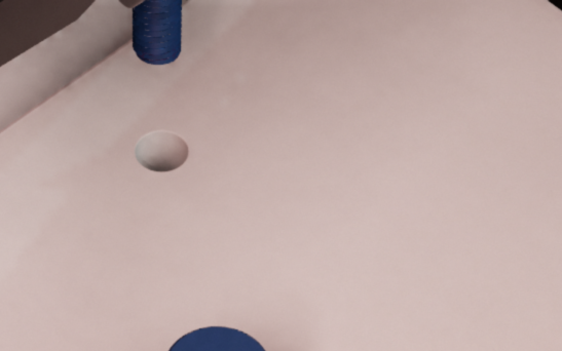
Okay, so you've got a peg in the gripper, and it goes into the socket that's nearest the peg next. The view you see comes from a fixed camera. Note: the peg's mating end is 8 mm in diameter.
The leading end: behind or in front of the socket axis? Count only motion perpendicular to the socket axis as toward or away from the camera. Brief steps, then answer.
Leading end at (156, 48), socket at (161, 150)
Gap along the axis ≈ 24.1 mm
Pushed straight in, it lands at (157, 143)
Its miss has a component of 7.7 px away from the viewer
Scale that way ≈ 4.43 px/mm
Offset = 7.7 / 4.43 = 1.7 mm
Answer: behind
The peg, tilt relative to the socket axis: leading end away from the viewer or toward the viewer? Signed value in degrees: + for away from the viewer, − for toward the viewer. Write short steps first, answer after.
If it were straight, the peg would be seen about 42° from end-on
It's seen about 48° from end-on
Its rear end leans 48 - 42 = 6° away from the viewer, so its leading end points toward the viewer
Answer: -6
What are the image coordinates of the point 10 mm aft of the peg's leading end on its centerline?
(157, 3)
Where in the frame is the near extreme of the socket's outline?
(161, 171)
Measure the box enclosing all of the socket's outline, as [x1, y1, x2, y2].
[135, 131, 187, 170]
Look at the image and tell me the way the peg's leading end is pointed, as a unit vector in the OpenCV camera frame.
[-0.02, 0.68, 0.73]
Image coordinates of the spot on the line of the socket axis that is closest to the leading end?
(161, 56)
